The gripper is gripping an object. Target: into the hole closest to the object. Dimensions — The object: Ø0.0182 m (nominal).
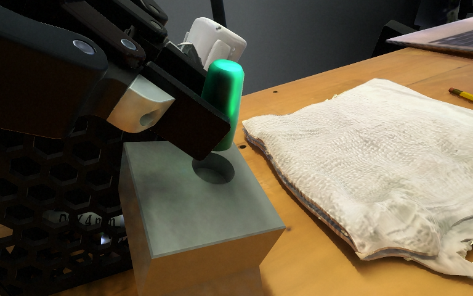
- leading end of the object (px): (213, 138)
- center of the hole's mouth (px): (213, 167)
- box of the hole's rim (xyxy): [191, 152, 234, 184]
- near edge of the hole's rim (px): (208, 182)
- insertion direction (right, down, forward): [-0.32, 0.75, 0.58]
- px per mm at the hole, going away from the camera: 1.3
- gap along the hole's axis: 17.3 mm
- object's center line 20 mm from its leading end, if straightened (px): (226, 101)
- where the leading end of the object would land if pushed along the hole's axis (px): (203, 166)

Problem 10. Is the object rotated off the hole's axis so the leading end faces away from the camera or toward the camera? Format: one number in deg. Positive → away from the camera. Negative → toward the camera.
0

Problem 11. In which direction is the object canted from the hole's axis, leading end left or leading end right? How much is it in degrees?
6° right

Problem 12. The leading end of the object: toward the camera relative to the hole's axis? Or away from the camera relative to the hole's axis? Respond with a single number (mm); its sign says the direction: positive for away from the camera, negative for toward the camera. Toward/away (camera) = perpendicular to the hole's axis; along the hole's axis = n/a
-1.7

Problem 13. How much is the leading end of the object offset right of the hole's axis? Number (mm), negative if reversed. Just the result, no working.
-4.7

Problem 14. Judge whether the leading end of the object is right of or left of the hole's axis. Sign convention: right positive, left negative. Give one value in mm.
-4.7
